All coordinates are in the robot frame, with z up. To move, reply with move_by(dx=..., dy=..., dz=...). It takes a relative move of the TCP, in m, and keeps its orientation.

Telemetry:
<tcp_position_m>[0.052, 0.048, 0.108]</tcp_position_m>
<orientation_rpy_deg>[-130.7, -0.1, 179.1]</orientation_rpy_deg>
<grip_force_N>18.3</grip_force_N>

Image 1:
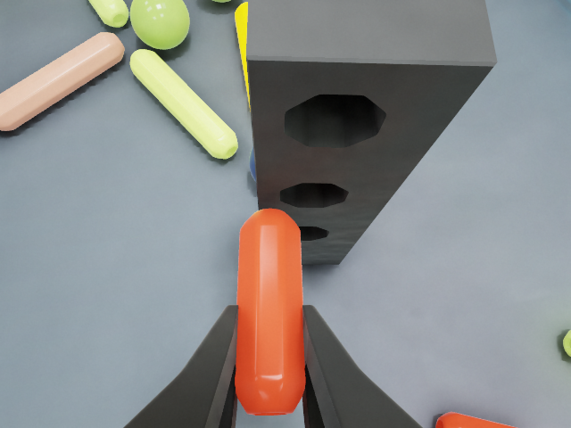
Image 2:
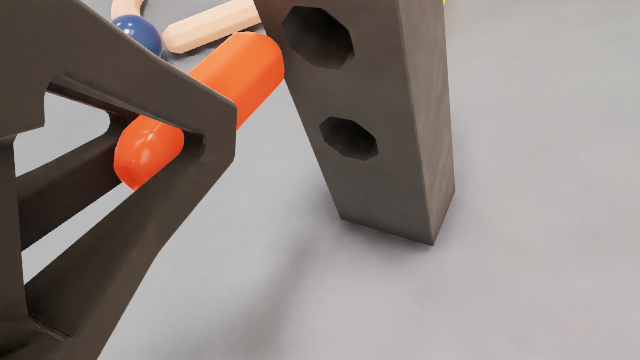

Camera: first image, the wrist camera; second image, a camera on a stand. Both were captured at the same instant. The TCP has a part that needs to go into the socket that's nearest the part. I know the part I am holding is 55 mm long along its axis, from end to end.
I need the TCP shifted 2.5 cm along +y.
move_by(dx=0.000, dy=0.025, dz=0.000)
